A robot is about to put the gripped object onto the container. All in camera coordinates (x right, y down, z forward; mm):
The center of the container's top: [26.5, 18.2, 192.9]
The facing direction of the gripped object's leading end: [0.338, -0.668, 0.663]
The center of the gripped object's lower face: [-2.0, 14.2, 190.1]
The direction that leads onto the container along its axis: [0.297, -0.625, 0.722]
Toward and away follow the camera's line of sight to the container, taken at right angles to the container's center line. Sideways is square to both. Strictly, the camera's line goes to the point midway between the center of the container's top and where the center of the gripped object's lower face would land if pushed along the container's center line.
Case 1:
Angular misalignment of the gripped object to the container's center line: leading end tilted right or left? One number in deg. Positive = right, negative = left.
1.6
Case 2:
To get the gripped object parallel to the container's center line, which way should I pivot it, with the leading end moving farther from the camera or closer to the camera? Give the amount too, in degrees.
4.5 degrees farther
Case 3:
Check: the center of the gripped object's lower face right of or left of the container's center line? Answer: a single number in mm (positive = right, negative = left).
-28
